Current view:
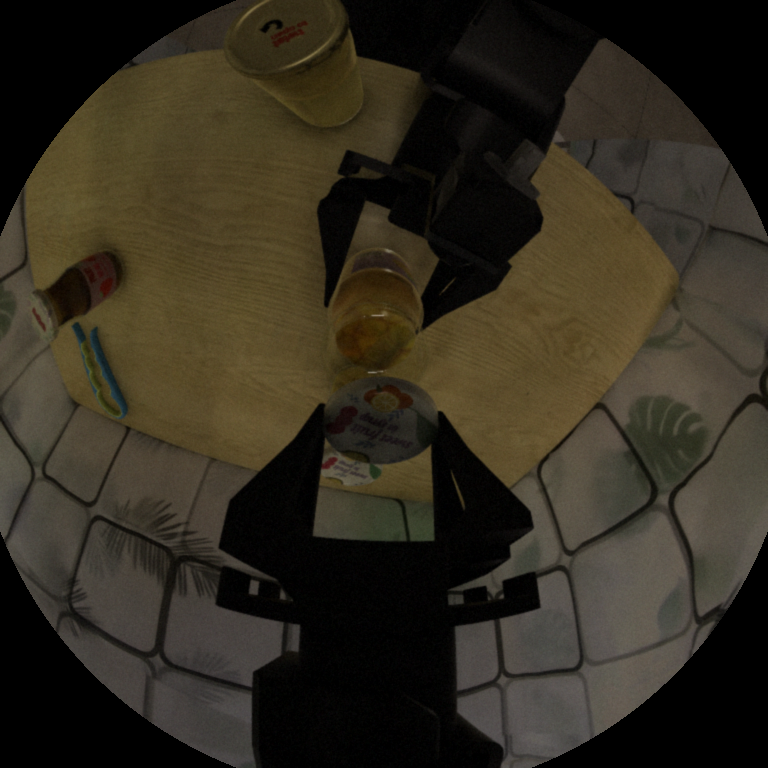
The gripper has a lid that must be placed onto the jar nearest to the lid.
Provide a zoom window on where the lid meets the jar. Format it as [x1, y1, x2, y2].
[220, 260, 490, 530]
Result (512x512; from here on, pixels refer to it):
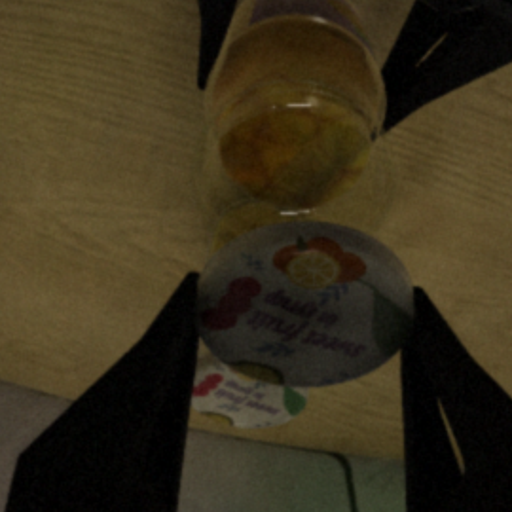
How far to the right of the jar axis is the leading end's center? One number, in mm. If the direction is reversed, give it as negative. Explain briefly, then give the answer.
Leading end at (304,304), jar at (293,194)
Gap along the axis ≈ 13.9 mm
Pushed straight on, it lands at (304,270)
Its miss has a component of 11.2 px to the right
Scale that way ≈ 3.63 px/mm
Offset = 11.2 / 3.63 = 3.1 mm
=> 3.1
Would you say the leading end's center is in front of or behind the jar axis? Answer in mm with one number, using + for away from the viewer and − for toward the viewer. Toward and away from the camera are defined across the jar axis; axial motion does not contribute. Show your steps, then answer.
Leading end at (304,304), jar at (293,194)
Gap along the axis ≈ 13.9 mm
Pushed straight on, it lands at (304,270)
Its miss has a component of 75.6 px away from the viewer
Scale that way ≈ 2.81 px/mm
Offset = 75.6 / 2.81 = 26.9 mm
=> 26.9
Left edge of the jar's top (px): (190,194)
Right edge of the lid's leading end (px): (411,304)
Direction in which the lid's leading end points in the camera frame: [-0.01, -0.64, 0.77]
